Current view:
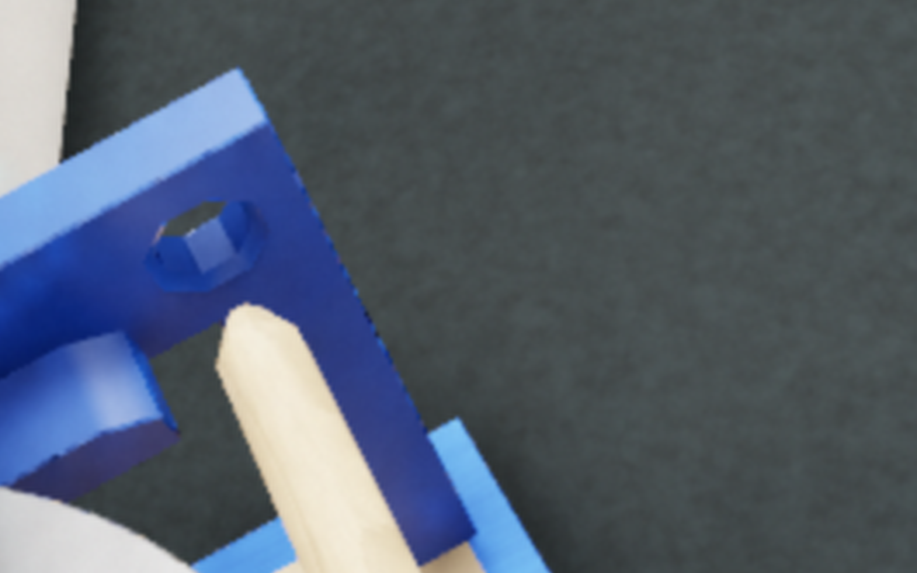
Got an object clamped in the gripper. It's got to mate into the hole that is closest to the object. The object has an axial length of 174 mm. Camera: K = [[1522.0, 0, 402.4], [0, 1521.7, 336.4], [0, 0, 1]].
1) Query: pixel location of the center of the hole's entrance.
(207, 246)

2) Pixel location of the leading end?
(244, 318)

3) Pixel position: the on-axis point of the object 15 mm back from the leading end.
(292, 422)

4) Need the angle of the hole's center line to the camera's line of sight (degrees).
51

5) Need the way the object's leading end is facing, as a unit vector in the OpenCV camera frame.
[-0.35, -0.61, 0.71]

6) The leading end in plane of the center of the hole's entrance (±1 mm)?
no

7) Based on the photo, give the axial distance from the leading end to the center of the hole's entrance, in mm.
8.3

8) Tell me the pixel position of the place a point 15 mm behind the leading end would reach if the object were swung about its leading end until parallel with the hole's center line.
(307, 440)

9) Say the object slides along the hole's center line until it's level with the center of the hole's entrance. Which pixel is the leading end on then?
(212, 256)

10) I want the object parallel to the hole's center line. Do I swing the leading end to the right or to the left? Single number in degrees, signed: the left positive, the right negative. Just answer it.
2

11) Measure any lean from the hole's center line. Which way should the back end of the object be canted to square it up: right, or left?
It should be canted right.

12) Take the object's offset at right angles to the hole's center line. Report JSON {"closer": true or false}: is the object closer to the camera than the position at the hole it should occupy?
{"closer": false}

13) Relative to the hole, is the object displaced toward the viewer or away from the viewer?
Away from the viewer

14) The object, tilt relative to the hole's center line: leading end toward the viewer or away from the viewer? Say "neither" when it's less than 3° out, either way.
away
